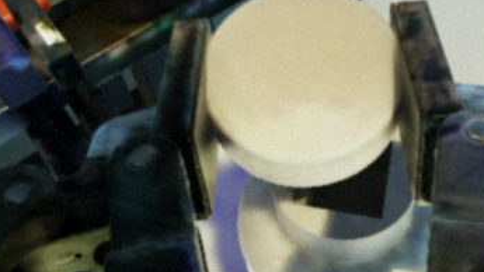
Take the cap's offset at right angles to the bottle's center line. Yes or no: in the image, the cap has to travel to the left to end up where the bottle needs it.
No
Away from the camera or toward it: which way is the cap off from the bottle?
away
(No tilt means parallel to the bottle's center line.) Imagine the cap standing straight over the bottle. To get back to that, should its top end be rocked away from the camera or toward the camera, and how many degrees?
Away from the camera, 7 degrees.
